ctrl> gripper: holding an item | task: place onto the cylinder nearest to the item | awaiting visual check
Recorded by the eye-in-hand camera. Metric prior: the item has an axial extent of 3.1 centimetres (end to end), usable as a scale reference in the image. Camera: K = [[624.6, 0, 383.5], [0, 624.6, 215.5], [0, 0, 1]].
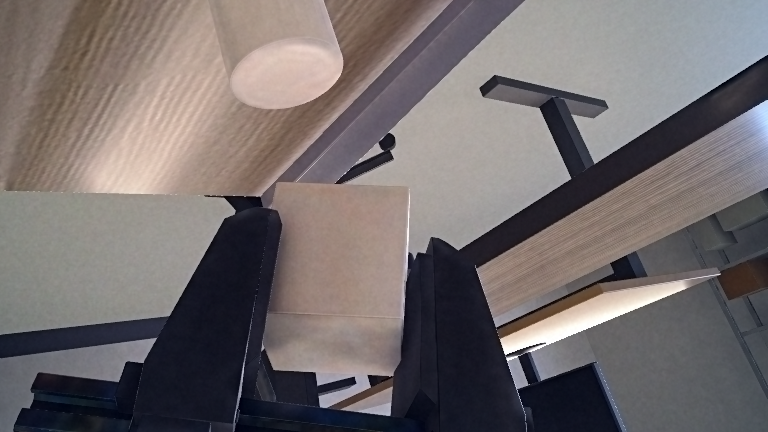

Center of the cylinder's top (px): x=288, y=77
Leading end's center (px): x=346, y=222
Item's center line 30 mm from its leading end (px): x=332, y=342
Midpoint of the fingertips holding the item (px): x=344, y=258
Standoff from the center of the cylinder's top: 43 mm
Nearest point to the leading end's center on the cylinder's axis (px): x=333, y=227
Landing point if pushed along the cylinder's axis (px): x=300, y=72
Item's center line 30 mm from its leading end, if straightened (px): x=385, y=346

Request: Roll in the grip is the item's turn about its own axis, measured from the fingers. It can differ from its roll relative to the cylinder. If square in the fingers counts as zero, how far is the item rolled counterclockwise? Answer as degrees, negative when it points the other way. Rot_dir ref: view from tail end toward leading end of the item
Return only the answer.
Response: 13

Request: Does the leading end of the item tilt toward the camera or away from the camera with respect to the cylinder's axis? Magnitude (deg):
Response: Away, 17 deg

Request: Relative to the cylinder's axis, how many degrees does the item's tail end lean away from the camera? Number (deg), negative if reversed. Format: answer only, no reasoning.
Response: -17

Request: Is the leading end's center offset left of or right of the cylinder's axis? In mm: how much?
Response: Right, 3 mm

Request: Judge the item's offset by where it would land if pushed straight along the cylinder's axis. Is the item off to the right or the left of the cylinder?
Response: It's off to the right.

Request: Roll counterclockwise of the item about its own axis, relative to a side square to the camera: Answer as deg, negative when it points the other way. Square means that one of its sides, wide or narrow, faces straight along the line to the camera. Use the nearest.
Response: 8

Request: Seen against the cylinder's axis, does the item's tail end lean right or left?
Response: Left

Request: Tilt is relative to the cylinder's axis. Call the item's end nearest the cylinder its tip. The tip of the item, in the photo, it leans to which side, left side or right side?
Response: right
